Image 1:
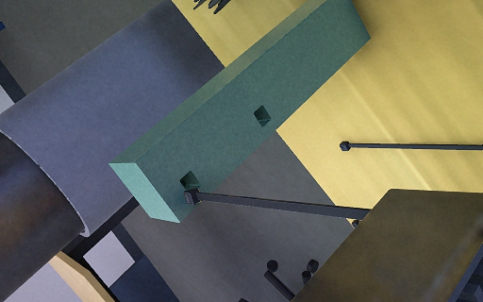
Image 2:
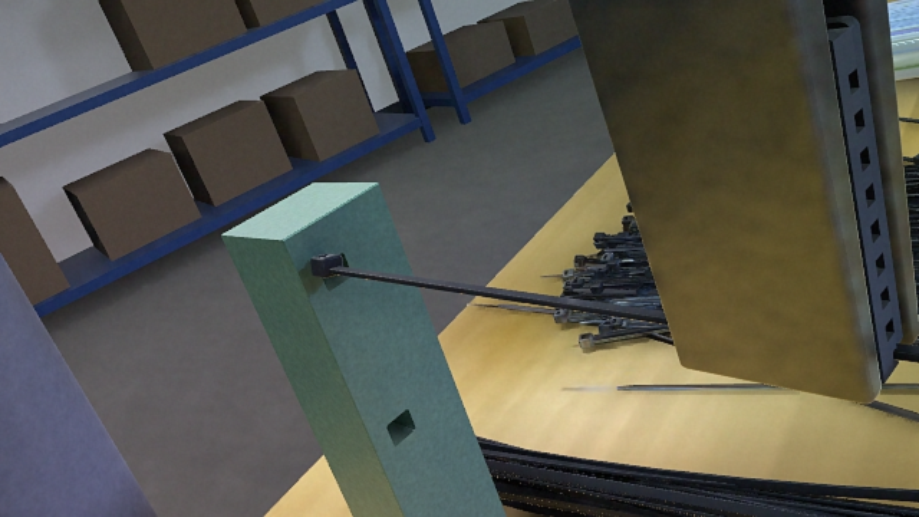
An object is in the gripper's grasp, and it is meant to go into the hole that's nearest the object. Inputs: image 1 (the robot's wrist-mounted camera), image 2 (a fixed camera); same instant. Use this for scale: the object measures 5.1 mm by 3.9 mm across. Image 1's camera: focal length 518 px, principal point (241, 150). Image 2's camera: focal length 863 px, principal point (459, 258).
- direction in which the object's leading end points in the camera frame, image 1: [-0.56, 0.02, 0.83]
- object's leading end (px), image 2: (319, 264)
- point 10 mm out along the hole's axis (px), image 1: (204, 183)
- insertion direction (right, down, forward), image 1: [-0.55, 0.03, 0.83]
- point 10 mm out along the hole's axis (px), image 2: (364, 275)
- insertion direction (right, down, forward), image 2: [-0.68, -0.06, 0.73]
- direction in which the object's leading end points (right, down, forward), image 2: [-0.67, -0.07, 0.74]
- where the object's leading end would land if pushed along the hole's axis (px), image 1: (188, 195)
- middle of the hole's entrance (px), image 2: (335, 271)
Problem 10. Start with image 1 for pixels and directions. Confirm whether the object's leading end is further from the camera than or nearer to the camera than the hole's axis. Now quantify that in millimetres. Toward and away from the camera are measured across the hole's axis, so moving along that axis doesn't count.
0 mm
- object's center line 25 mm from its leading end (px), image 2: (393, 274)
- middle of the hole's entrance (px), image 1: (190, 182)
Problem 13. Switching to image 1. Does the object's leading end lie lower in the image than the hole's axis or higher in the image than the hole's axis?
lower
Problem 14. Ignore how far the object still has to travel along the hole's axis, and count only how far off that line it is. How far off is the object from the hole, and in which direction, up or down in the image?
5 mm down
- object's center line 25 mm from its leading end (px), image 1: (226, 200)
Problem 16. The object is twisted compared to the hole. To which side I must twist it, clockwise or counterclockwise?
Counterclockwise
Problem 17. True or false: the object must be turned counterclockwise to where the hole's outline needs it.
True
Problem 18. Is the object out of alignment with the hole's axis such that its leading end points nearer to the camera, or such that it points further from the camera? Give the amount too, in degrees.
0.9° nearer
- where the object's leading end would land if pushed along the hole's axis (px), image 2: (318, 264)
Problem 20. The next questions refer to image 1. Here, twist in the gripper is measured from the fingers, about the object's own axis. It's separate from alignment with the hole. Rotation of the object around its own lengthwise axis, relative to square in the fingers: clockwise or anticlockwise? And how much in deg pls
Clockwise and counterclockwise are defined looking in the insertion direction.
17.3° clockwise
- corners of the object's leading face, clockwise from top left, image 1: (182, 191), (191, 187), (195, 200), (186, 204)
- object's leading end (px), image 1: (188, 195)
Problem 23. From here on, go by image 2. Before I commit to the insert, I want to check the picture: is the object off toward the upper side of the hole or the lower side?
It's off toward the upper side in the picture.
